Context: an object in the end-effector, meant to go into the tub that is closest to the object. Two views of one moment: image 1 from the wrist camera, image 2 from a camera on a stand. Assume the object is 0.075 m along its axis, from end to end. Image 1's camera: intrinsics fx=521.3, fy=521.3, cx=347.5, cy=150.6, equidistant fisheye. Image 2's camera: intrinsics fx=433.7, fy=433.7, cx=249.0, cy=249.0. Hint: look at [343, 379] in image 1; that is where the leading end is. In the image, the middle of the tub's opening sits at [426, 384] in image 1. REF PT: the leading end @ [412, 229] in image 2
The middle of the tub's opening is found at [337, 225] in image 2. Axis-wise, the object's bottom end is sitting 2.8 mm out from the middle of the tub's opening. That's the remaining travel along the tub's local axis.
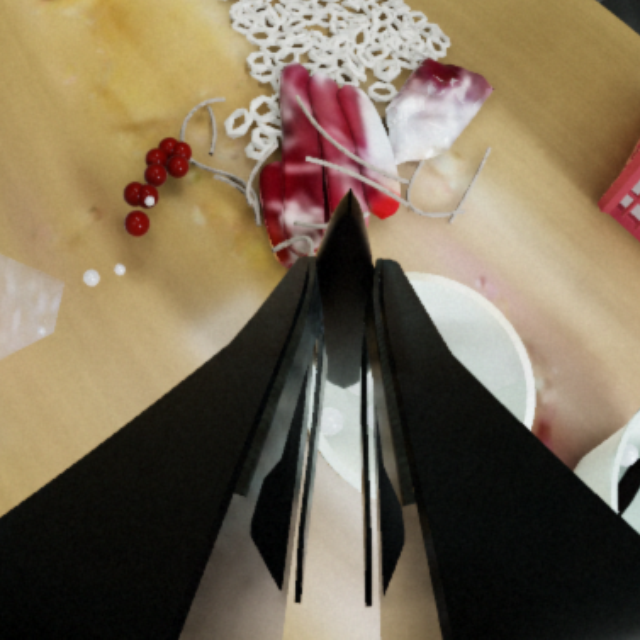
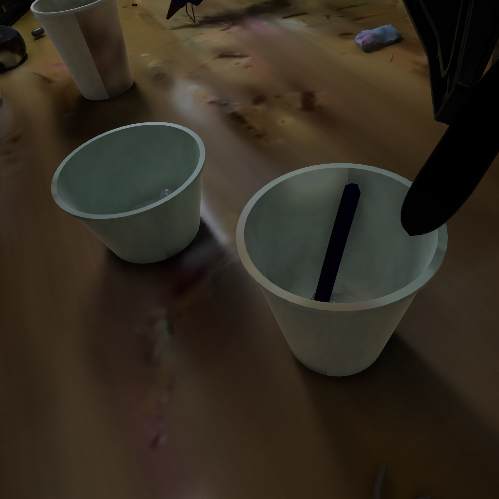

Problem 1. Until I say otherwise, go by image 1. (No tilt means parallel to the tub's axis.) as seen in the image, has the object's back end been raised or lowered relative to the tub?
it's been raised.
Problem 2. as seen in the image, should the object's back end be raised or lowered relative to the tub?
it should be lowered.
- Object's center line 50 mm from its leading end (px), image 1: [343, 285]
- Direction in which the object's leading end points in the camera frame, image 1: [-0.01, 0.73, 0.69]
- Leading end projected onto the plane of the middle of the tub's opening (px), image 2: [411, 235]
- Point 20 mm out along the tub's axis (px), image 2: [338, 182]
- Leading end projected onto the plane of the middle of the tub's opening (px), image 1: [341, 381]
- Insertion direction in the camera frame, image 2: [0.13, 0.67, 0.73]
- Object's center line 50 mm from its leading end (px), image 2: [487, 115]
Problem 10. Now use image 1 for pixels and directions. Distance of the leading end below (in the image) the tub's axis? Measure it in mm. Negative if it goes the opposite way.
-0.2
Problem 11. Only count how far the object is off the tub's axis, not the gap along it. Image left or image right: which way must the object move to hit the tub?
Image right
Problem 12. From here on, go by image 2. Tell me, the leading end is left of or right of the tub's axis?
Right
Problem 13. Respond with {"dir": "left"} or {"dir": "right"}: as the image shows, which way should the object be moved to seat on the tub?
{"dir": "left"}
